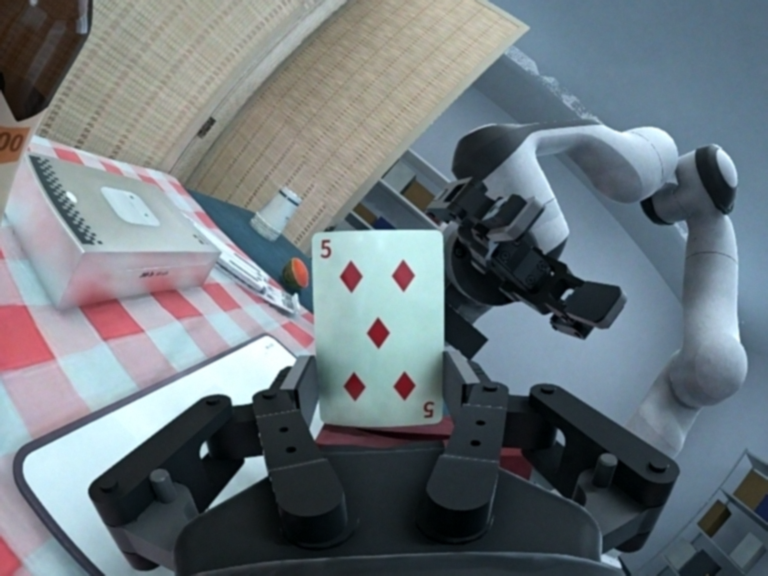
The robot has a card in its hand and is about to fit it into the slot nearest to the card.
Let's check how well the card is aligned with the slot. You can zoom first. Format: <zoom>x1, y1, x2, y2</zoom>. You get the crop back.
<zoom>190, 140, 580, 530</zoom>
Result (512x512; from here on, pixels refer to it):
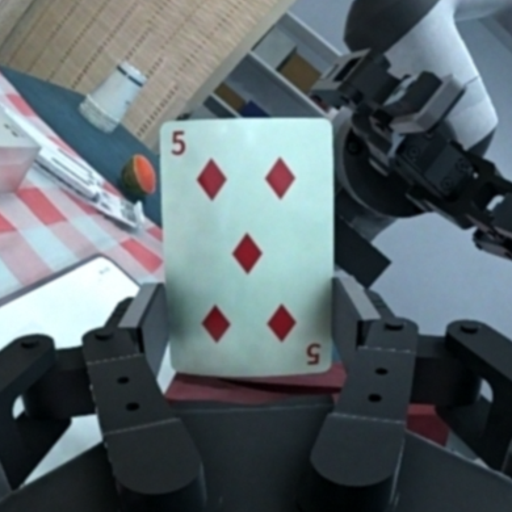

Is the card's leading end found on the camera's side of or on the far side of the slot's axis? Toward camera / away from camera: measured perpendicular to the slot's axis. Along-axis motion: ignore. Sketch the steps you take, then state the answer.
Leading end at (250, 374), slot at (302, 389)
Gap along the axis ≈ 5.8 mm
Pushed straight in, it lands at (248, 389)
Its miss has a component of 5.0 px towards the camera
Scale that way ≈ 1.09 px/mm
Offset = 5.0 / 1.09 = 4.6 mm
So: Camera's side

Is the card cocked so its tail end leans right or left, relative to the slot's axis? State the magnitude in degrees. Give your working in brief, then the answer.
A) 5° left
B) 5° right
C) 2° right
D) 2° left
Leading end at (250, 374)
50 mm back along its center line: (247, 232)
If it were straight, that would be at (262, 232)
The difference has a component of 14.1 px left
At about 3.06 px/mm, that's 14.1 / 3.06 = 4.6 mm
Its tail end leans asin(4.6 / 50) = 5° that way, so its leading end points right
So: A

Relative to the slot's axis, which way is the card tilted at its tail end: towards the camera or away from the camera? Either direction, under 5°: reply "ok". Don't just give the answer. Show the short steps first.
If it were straight, the card would be seen about 68° from end-on
It's seen about 65° from end-on
Its tail end leans 68 - 65 = 3° towards the camera, so its leading end points away from the camera
So: ok
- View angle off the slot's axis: 67°
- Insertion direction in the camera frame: [-0.08, 1.00, -0.01]
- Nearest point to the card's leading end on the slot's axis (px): (304, 375)
